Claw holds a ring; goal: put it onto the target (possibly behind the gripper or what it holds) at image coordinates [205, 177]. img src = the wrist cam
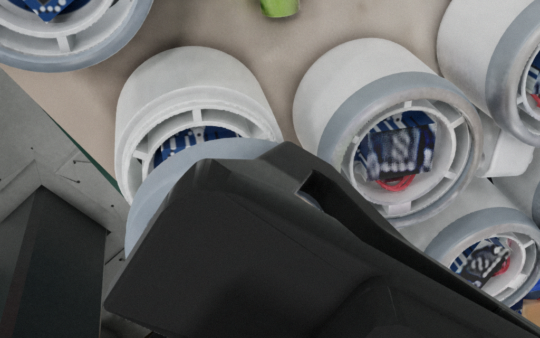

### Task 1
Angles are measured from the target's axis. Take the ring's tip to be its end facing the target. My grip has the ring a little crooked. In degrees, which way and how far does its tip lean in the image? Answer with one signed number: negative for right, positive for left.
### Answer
-10°
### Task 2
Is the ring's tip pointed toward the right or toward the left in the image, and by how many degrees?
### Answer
Toward the right, 10°
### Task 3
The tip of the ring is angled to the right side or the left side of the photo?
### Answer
It is angled to the right side.
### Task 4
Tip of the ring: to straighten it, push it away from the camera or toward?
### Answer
Toward
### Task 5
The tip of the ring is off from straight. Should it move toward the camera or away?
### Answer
toward
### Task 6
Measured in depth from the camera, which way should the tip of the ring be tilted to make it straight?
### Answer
Toward the camera
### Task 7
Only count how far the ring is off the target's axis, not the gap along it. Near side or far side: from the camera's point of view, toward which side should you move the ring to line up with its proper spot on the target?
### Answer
Far side
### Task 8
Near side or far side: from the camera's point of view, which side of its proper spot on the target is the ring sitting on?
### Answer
Near side
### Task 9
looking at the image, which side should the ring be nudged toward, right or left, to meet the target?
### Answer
left
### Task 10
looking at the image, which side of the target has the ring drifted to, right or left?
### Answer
right
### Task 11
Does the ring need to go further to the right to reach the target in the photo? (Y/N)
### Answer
N
